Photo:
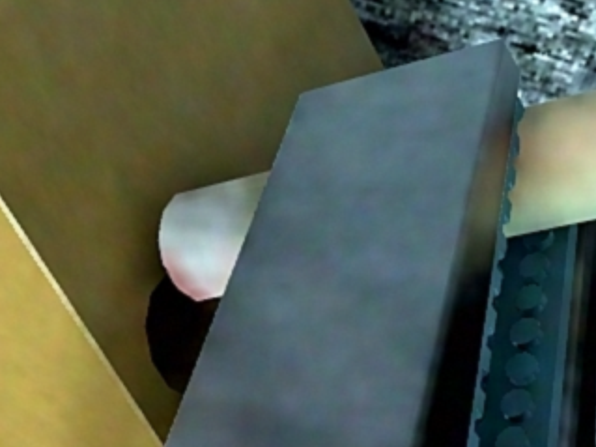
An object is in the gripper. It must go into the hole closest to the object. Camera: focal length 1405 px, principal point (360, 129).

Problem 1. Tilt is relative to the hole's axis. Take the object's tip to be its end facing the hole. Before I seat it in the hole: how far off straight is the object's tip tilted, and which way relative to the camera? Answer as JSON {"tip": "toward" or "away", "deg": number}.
{"tip": "toward", "deg": 5}

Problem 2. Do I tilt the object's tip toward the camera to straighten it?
No.

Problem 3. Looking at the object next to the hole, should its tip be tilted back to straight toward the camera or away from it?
Its tip should be tilted back away from the camera.

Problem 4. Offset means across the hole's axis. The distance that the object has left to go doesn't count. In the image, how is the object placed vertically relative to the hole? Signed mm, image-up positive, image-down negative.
+10 mm
